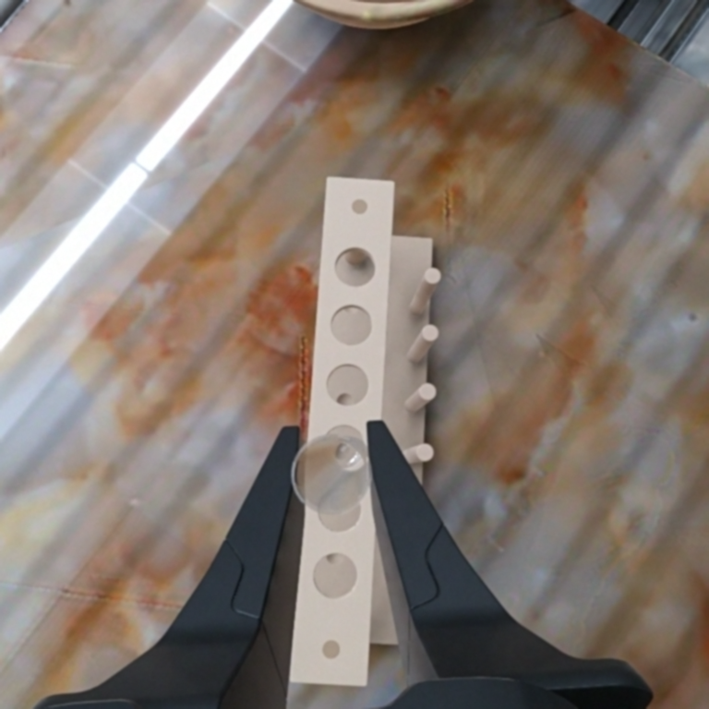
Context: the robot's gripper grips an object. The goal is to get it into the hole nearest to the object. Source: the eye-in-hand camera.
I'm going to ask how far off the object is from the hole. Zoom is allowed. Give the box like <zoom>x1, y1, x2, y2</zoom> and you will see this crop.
<zoom>300, 410, 410, 520</zoom>
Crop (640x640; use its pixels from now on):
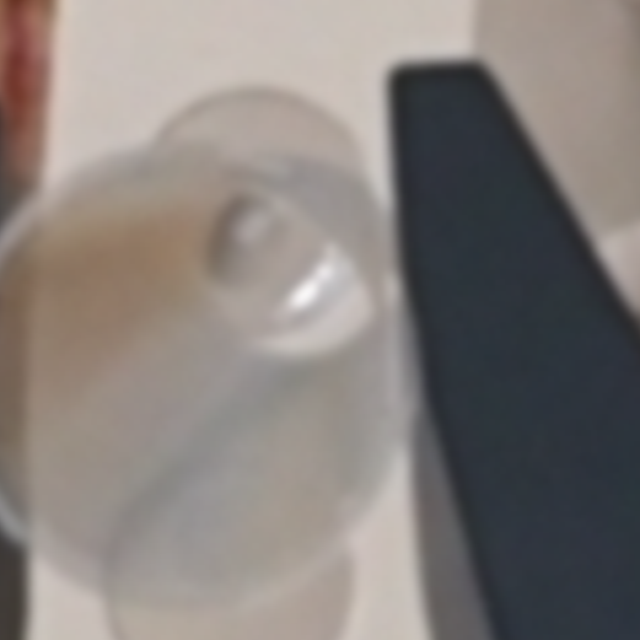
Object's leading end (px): [299, 260]
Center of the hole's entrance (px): [256, 214]
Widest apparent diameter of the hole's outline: 249 px
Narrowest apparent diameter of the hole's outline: 245 px
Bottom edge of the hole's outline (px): [256, 340]
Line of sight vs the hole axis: 2 degrees
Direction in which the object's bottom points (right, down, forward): [0.02, 0.12, 0.99]

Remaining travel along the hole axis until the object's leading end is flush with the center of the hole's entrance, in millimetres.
Hard to tell when looking along the axis: roughly 0 to 22 mm. A look from the side would help.
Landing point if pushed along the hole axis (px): [298, 261]
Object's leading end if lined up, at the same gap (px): [257, 213]

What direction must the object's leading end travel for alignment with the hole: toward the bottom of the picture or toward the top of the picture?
Up

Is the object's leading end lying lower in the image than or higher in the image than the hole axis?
Lower

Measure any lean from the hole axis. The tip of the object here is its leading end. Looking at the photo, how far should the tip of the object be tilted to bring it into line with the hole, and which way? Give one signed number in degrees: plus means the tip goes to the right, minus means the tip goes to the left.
-3°

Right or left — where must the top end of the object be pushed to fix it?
It must be pushed to the right.

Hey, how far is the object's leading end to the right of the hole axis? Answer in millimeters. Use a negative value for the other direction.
3

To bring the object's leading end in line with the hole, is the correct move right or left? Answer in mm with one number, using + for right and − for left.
-3

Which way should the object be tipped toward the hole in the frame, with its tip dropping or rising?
dropping

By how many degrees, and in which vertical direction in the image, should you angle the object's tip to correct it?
3° down
